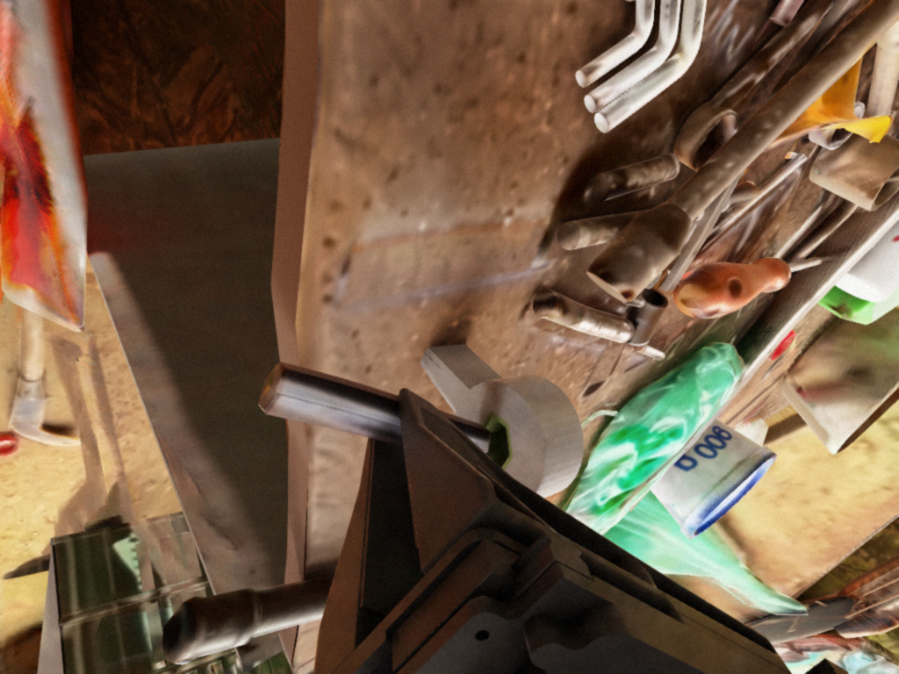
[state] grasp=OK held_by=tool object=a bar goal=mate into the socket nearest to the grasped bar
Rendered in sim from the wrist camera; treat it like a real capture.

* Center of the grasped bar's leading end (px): (481, 444)
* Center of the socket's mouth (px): (495, 444)
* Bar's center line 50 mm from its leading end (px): (379, 416)
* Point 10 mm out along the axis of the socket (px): (476, 449)
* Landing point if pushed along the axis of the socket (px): (485, 443)
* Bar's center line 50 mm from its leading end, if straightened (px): (368, 475)
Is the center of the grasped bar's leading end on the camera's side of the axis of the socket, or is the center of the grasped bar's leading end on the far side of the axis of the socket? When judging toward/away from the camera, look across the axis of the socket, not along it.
Far side
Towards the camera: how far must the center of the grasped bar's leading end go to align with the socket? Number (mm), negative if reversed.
5
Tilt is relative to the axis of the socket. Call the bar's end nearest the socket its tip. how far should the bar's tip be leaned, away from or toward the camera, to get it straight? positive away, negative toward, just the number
-10°
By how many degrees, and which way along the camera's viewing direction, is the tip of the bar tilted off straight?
10° away from the camera
